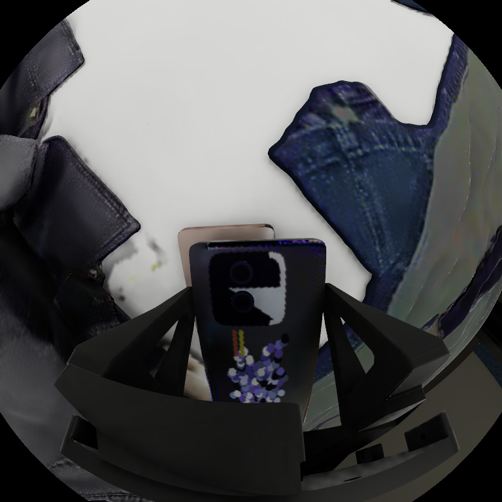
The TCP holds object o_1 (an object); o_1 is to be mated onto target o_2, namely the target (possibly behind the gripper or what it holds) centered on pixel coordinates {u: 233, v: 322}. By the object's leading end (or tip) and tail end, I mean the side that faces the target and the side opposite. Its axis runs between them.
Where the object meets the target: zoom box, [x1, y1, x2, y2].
[100, 200, 390, 490]
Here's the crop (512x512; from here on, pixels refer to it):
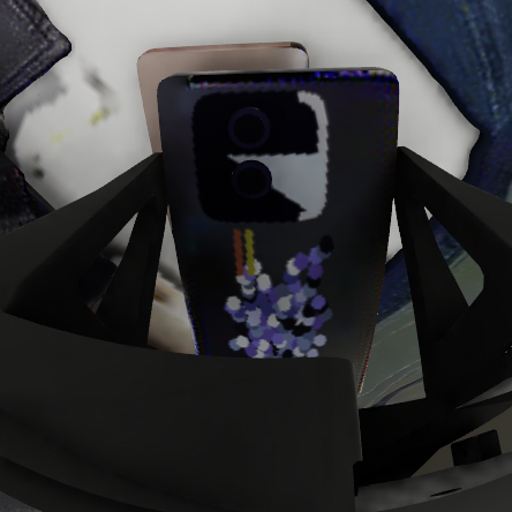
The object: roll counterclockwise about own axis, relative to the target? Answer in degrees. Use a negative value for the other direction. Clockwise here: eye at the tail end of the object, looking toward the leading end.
0
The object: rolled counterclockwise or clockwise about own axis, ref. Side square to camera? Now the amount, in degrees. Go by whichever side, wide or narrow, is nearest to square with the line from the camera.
0 degrees
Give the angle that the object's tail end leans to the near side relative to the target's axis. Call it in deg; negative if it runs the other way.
13
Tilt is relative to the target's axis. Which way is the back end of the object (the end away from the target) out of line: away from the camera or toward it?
Toward it
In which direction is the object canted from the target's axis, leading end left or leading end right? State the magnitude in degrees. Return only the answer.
right, 1 degree
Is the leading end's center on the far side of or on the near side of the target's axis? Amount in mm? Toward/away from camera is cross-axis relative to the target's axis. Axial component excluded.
near side, 3 mm
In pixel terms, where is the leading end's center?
x=282, y=277
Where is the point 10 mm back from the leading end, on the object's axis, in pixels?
x=282, y=293
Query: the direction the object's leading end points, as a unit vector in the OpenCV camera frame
[0.03, -0.15, 0.99]
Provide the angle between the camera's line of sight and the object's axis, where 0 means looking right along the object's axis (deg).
38 degrees
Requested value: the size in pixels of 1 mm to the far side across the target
1.5
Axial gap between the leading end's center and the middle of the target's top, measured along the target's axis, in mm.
38 mm
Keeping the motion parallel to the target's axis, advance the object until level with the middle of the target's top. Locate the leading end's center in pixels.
x=281, y=215
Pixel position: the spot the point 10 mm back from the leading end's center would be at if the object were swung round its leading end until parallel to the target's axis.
x=282, y=297
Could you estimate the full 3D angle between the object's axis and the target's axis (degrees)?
13 degrees
